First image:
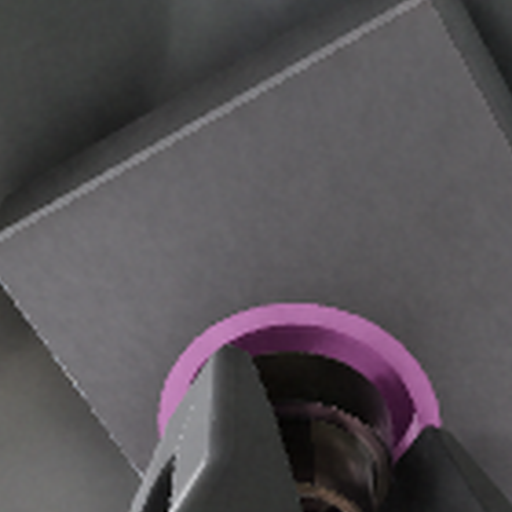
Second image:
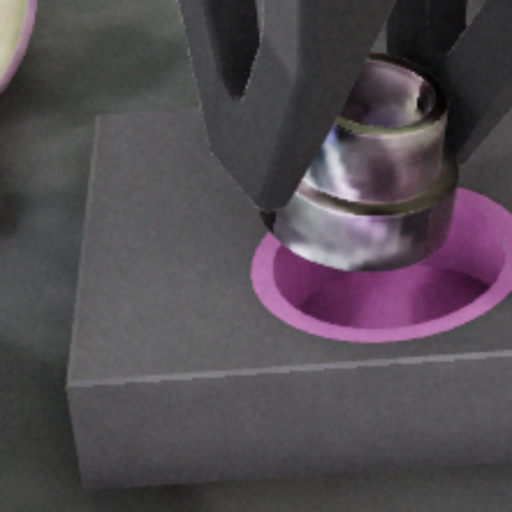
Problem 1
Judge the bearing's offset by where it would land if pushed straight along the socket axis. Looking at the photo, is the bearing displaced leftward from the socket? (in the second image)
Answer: Yes
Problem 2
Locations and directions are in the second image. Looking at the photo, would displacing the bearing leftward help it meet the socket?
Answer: No
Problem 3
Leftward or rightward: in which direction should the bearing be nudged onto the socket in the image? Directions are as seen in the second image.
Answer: Rightward
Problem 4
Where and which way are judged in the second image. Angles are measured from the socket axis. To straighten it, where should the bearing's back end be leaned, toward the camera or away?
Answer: It should be leaned away from the camera.
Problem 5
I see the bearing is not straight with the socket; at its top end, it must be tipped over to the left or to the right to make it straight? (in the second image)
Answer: It must be tipped to the left.
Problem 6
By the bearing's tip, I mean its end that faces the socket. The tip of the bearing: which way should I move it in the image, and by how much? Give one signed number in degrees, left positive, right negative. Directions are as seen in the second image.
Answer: -13.1°
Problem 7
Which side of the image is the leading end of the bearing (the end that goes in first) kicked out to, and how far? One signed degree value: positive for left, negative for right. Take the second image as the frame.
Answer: 13.1°
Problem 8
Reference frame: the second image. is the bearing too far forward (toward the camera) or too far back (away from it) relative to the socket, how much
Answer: too far back, 1.7 mm
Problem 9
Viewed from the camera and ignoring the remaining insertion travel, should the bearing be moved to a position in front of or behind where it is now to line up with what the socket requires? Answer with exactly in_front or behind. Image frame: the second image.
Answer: in_front
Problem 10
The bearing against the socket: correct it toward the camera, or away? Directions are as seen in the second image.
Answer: toward the camera
